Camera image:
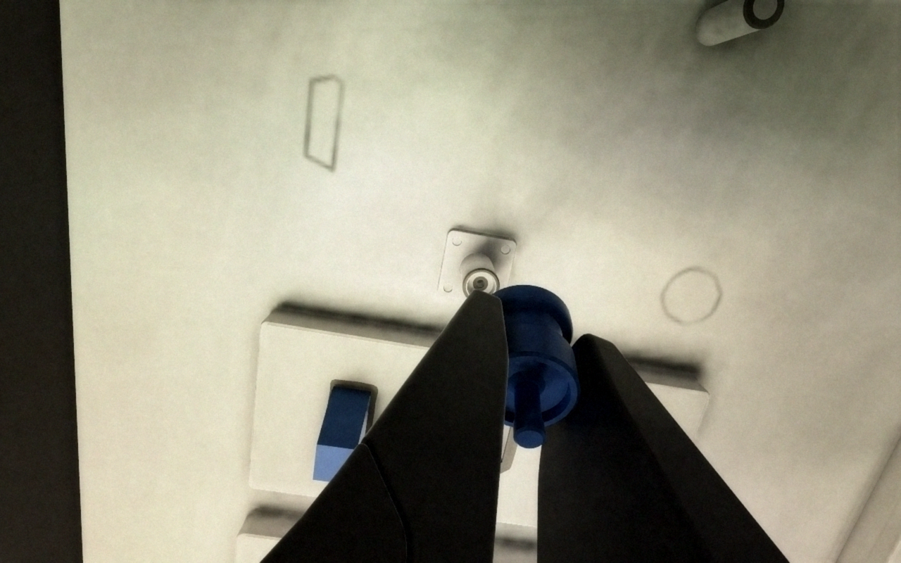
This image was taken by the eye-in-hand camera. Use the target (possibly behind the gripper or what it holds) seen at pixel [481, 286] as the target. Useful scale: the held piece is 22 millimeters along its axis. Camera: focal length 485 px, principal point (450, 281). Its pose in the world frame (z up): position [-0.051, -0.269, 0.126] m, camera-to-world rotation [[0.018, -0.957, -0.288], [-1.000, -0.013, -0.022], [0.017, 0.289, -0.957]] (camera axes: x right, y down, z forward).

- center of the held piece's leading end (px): (522, 323)
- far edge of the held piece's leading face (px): (535, 358)
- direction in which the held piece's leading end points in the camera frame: [0.09, -0.52, 0.85]

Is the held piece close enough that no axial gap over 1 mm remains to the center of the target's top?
no
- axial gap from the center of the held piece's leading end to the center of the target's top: 34 mm
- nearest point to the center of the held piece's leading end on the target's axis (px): (498, 352)
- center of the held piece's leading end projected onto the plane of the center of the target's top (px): (497, 265)

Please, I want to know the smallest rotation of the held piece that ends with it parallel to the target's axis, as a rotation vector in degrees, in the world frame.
[6, 15, 0]

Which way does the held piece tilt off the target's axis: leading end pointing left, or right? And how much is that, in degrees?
11 degrees right

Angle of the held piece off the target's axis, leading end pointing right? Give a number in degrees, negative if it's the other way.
11

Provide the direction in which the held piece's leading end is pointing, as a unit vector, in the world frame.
[0.26, -0.10, -0.96]

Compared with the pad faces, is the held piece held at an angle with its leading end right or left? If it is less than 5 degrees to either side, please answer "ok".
ok

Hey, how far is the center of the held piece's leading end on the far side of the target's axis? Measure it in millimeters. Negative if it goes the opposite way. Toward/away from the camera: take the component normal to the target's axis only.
-3

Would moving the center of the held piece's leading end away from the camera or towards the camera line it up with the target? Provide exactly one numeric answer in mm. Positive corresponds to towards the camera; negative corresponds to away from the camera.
-3

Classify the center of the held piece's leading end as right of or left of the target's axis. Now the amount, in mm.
5 mm right

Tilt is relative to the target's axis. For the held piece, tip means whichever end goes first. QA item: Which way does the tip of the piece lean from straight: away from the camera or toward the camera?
The tip leans 12° toward the camera.

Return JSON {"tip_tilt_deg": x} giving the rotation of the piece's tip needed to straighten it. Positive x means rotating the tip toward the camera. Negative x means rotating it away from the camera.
{"tip_tilt_deg": -12}
